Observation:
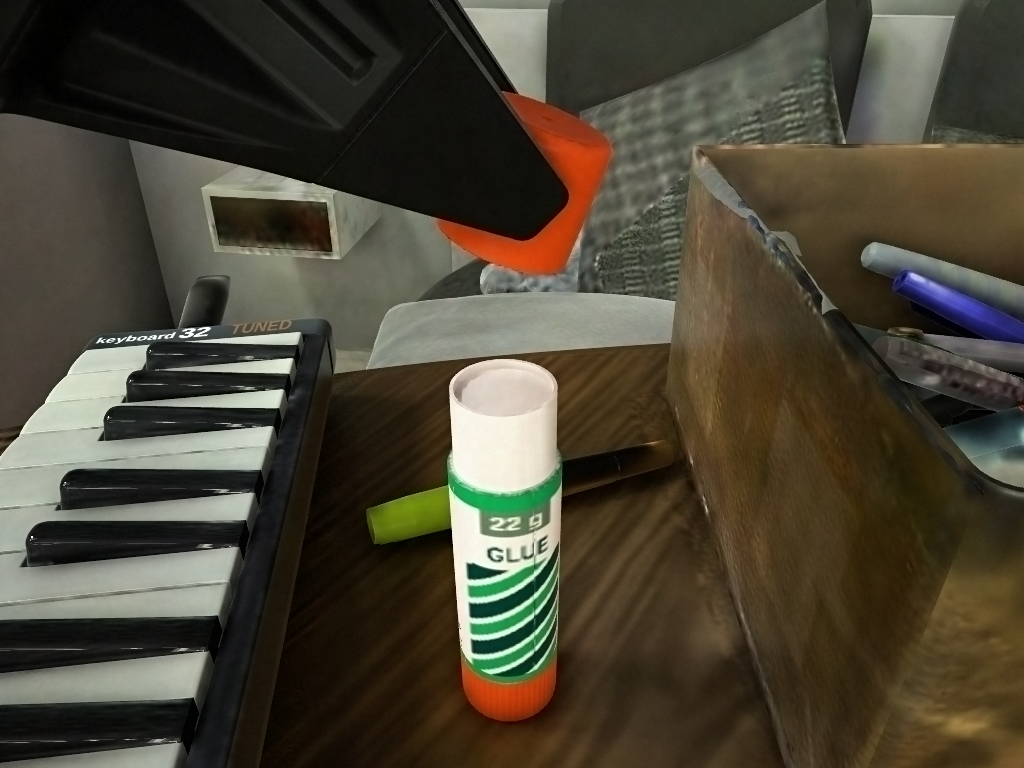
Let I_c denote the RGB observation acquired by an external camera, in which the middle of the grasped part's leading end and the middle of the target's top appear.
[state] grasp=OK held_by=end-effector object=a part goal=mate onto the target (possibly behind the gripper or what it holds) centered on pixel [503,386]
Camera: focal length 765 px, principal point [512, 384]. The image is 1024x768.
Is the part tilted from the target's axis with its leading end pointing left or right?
left
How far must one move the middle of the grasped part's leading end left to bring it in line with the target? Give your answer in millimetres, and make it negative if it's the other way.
0.2
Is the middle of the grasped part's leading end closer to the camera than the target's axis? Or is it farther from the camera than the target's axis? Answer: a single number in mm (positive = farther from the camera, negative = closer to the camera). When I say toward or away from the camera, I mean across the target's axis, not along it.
-1.9
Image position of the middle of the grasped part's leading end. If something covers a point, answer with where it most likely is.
[501, 239]
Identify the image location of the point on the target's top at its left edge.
[448, 387]
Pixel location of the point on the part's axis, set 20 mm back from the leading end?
[540, 136]
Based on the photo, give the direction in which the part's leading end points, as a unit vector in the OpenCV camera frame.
[-0.35, 0.80, 0.49]
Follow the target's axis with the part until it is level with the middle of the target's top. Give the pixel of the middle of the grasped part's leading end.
[504, 390]
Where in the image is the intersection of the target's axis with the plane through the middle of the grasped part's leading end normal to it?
[500, 235]
